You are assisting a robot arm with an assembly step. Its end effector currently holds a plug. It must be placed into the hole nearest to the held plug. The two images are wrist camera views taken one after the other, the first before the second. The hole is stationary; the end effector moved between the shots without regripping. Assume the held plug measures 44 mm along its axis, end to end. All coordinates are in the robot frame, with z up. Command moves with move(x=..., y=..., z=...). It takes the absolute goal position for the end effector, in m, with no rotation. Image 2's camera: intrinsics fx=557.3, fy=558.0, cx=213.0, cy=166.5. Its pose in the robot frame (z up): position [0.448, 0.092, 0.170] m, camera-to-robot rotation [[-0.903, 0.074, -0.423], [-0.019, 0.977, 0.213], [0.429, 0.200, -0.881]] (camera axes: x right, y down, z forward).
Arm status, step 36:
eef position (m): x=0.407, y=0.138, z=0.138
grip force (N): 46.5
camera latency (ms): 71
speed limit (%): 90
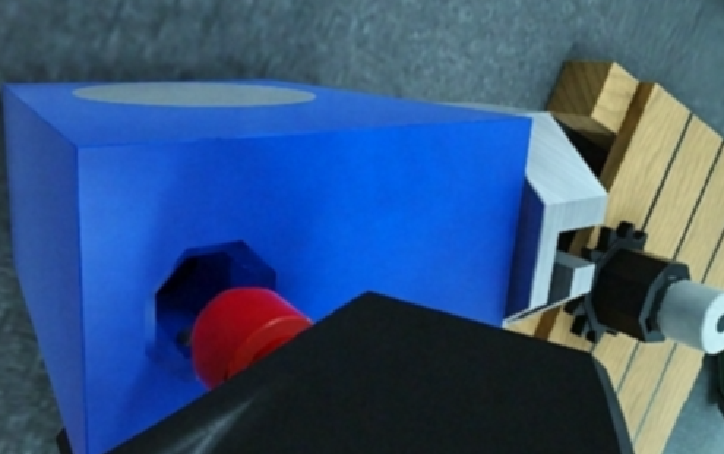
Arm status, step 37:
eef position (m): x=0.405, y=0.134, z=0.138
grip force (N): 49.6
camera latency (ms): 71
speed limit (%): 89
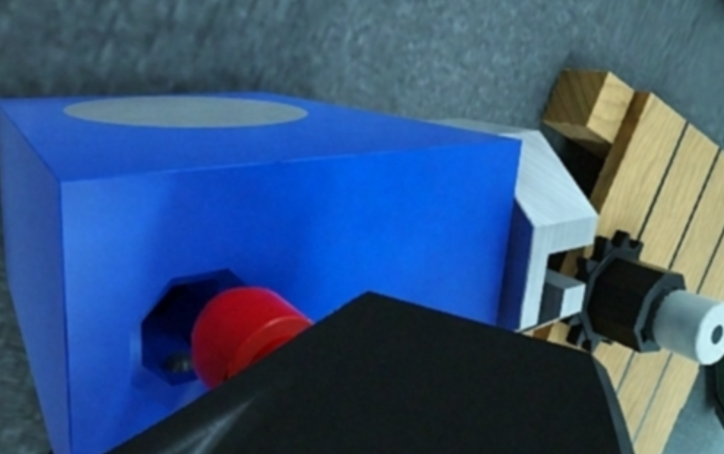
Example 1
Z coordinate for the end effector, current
0.138
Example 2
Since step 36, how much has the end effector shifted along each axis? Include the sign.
x=-0.002, y=-0.004, z=0.000
